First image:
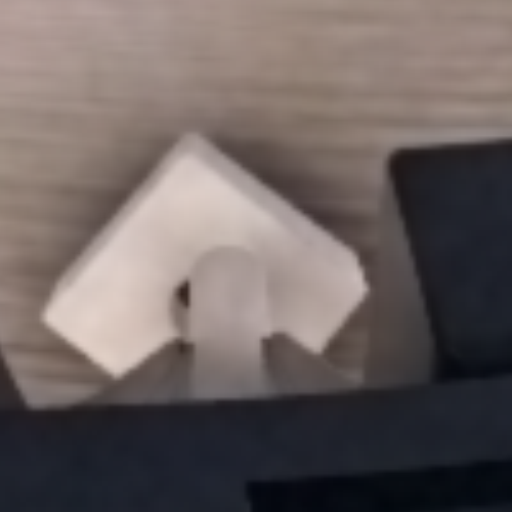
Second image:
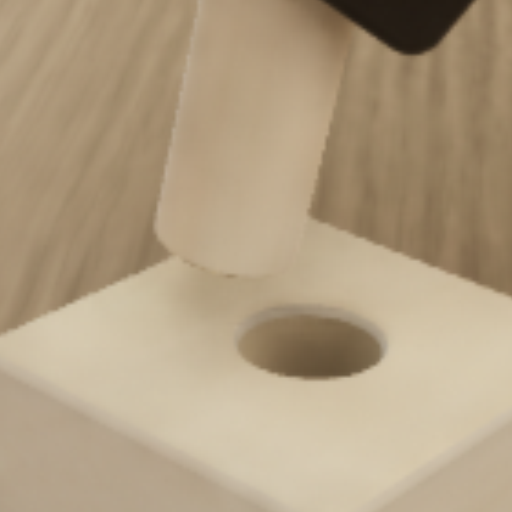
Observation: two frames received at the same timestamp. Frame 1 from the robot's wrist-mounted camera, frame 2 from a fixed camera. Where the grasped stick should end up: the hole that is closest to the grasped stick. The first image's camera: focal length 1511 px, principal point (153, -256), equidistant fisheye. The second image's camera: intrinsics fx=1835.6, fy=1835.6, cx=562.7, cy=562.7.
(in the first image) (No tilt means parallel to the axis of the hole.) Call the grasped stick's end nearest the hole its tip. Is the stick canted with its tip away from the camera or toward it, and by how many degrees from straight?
Tip toward the camera, 10.9°
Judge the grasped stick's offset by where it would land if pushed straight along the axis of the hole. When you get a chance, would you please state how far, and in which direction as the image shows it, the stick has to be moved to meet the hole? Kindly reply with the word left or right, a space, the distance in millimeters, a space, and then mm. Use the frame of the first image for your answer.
left 2.0 mm
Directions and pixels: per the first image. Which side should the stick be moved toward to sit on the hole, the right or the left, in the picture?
left
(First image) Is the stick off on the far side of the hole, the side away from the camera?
No
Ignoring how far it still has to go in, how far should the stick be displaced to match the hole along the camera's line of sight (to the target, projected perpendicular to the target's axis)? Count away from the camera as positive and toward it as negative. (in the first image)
+5.7 mm
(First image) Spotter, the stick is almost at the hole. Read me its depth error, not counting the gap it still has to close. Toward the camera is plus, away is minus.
+5.7 mm
